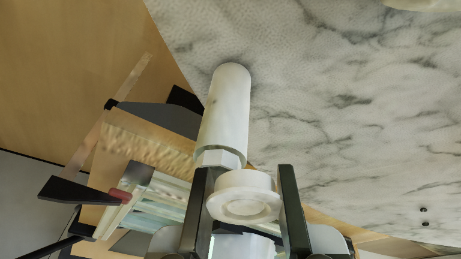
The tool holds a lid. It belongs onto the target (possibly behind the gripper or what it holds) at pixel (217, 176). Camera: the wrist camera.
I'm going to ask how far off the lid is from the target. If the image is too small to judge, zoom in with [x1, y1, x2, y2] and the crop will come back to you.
[160, 89, 330, 259]
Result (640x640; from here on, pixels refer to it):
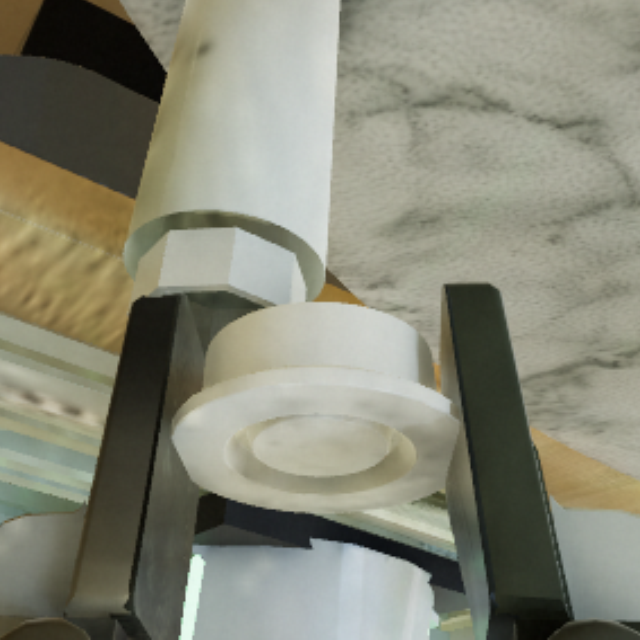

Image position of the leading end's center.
(318, 363)

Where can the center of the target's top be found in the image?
(215, 329)

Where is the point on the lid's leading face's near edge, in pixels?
(330, 300)

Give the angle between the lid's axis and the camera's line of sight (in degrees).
60.7 deg

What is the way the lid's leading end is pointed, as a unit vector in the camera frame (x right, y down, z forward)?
[0.03, -0.72, 0.69]

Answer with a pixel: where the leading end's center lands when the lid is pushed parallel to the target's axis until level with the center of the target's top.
(319, 335)

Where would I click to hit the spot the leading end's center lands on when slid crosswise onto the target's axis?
(211, 356)

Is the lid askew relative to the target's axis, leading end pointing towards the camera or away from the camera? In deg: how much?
away, 3.3 deg

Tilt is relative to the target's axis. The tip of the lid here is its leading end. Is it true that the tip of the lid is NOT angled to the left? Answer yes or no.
no

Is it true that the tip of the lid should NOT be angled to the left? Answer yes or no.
yes

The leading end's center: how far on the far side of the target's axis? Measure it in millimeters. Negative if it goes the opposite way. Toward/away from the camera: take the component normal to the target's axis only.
-1

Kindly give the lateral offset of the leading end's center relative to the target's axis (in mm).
14 mm
